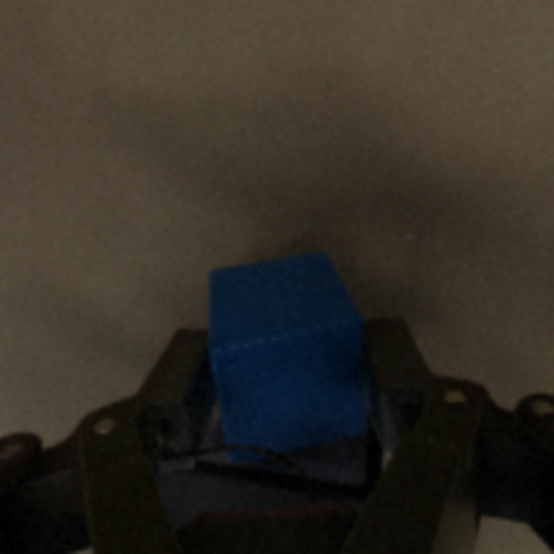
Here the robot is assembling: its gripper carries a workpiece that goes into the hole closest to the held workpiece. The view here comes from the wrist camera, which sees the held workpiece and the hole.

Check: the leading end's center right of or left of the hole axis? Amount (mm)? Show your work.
Leading end at [289, 396], hole at [291, 399]
Gap along the axis ≈ 3.4 mm
Pushed straight in, it lands at [289, 403]
Its miss has a component of 1.5 px left
Scale that way ≈ 2.49 px/mm
Offset = 1.5 / 2.49 = 0.6 mm
=> left, 0.6 mm
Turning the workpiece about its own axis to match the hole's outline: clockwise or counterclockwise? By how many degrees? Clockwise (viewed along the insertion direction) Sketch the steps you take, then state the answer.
Across its leading end, its midline runs from [227, 410] to [348, 383]
Matched to the hole, that would run from [231, 390] to [350, 403]
So it's rolled about 23° counterclockwise
=> clockwise, 23°
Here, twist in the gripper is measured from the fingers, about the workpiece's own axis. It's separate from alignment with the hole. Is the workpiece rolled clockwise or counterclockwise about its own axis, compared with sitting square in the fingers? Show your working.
Across its leading end, its midline runs from [227, 410] to [348, 383]
Square in the fingers, that would run from [228, 401] to [350, 392]
So it's rolled about 10° counterclockwise
=> counterclockwise
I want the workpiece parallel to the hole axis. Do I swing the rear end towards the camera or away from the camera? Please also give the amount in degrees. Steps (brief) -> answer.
Leading end at [289, 396]
30 mm back along its center line: [282, 334]
If it were straight, that would be at [284, 333]
The difference has a component of 1.5 px towards the camera
At about 1.69 px/mm, that's 1.5 / 1.69 = 0.9 mm
Its rear end leans asin(0.9 / 30) = 2° that way, so its leading end points away from the camera
=> away, 2°
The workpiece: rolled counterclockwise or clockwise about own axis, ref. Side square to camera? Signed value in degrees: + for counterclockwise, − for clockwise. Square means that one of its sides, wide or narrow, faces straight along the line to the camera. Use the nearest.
5
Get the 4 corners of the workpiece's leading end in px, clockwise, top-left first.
[225, 366], [332, 344], [368, 434], [230, 468]
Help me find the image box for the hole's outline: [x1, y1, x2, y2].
[207, 351, 359, 465]
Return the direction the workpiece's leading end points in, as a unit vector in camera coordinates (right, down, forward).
[0.07, 0.94, 0.34]
